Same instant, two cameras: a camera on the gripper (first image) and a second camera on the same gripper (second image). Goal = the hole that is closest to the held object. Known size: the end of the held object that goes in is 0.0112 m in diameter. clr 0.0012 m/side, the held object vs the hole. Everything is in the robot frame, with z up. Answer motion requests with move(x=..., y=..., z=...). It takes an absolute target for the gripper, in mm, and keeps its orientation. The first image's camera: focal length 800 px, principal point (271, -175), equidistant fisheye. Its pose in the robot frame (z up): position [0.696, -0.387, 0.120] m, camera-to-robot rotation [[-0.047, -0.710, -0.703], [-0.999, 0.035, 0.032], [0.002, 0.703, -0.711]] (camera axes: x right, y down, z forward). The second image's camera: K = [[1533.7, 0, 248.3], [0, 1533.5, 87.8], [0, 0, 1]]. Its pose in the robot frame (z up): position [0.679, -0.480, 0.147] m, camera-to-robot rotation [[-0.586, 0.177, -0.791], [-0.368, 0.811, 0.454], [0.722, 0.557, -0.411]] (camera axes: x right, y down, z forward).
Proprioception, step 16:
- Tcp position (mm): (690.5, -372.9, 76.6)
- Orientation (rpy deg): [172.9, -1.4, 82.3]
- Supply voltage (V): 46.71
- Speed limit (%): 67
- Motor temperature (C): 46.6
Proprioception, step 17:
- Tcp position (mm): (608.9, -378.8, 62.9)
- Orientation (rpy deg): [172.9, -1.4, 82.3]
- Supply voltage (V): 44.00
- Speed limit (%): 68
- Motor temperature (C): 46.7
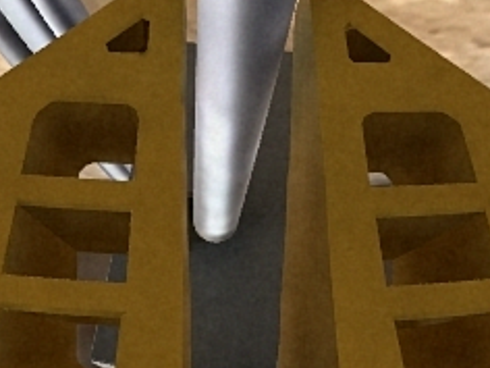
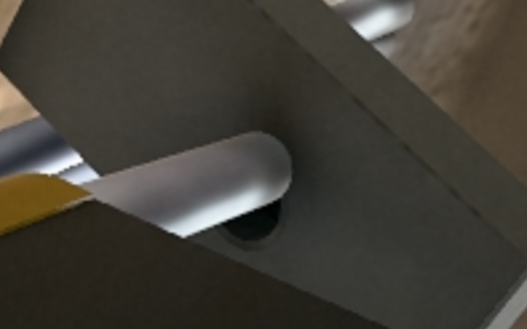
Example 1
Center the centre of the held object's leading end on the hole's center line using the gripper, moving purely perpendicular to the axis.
move(x=608.9, y=-371.8, z=62.6)
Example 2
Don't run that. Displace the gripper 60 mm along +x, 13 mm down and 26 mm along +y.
move(x=668.9, y=-352.8, z=49.9)
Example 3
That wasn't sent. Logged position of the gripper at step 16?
(690.5, -372.9, 76.6)
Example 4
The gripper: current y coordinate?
-378.8
